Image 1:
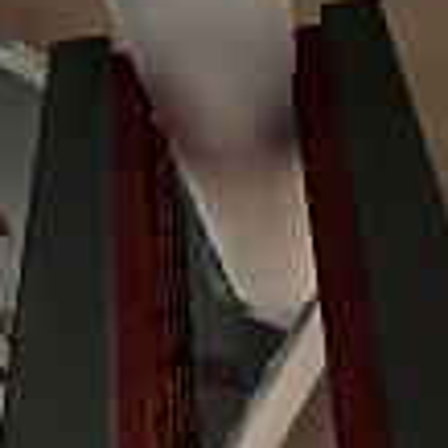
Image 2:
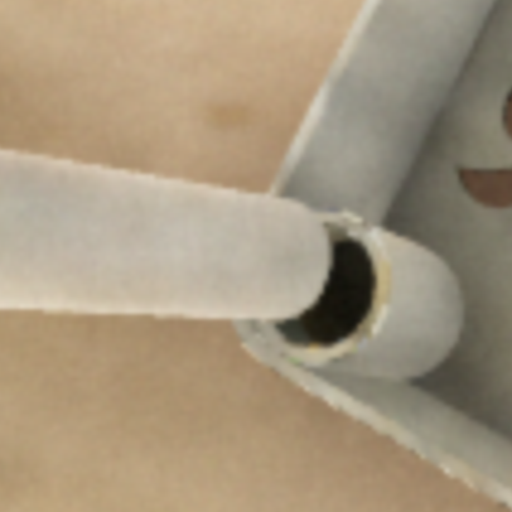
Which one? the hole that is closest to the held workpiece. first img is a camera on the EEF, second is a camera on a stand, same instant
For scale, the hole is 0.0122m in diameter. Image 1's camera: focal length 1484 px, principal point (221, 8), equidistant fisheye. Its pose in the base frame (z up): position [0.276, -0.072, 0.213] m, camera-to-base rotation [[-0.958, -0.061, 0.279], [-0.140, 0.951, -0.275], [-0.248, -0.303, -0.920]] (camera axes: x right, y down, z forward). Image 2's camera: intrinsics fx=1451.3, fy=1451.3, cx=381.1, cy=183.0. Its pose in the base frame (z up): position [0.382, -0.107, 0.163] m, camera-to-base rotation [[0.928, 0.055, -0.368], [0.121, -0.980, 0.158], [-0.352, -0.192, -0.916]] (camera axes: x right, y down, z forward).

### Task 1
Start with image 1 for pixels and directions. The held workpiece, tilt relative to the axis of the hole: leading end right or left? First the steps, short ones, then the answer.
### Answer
Leading end at (275, 266)
50 mm back along its center line: (244, 155)
If it were straight, that would be at (162, 194)
The difference has a component of 80.6 px right
At about 10.3 px/mm, that's 80.6 / 10.3 = 7.8 mm
Its back end leans asin(7.8 / 50) = 9° that way, so its leading end points left
Final answer: Left

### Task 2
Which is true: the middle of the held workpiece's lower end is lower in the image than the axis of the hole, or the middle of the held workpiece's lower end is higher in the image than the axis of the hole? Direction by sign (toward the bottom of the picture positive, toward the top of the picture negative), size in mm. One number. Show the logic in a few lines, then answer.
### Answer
Leading end at (275, 266), hole at (261, 252)
Gap along the axis ≈ 3.2 mm
Pushed straight in, it lands at (281, 270)
Its miss has a component of 18.5 px toward the bottom of the picture
Scale that way ≈ 7.61 px/mm
Offset = 18.5 / 7.61 = 2.4 mm
Final answer: 2.4

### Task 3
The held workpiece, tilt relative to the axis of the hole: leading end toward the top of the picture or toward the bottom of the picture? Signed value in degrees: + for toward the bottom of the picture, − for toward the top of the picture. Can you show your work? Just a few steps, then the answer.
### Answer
Leading end at (275, 266)
50 mm back along its center line: (244, 155)
If it were straight, that would be at (162, 194)
The difference has a component of 36.6 px toward the top of the picture
At about 10.32 px/mm, that's 36.6 / 10.32 = 3.5 mm
Its back end leans asin(3.5 / 50) = 4° that way, so its leading end points toward the bottom of the picture
Final answer: 4
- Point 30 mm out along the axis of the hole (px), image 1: (200, 212)
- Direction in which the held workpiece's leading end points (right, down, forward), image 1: [0.09, 0.38, 0.92]
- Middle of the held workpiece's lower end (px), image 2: (280, 259)
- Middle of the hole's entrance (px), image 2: (316, 285)
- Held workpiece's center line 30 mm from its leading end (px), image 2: (81, 237)
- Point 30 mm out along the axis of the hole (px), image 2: (174, 239)
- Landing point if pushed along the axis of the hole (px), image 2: (293, 263)

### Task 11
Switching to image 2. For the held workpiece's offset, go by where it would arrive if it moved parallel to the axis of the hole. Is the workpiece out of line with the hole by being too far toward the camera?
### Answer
No

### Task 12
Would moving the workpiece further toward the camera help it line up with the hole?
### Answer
Yes
